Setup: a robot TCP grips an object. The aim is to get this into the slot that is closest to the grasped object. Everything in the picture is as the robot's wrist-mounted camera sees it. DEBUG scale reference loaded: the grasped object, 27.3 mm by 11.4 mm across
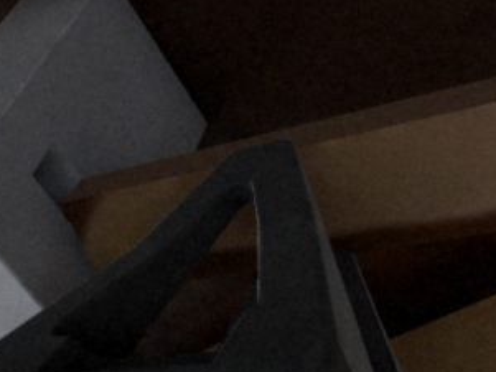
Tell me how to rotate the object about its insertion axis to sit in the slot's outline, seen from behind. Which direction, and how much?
Counterclockwise, 14 degrees
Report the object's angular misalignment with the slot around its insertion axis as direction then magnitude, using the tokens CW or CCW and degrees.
CW 14
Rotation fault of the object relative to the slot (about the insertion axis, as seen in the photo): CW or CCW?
CW
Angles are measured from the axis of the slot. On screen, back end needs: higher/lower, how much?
Lower, 5°
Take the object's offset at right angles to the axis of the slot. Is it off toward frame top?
No
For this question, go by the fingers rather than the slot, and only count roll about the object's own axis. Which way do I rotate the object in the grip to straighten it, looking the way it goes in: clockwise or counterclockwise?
counterclockwise
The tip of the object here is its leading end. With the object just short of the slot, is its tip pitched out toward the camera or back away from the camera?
Out toward the camera
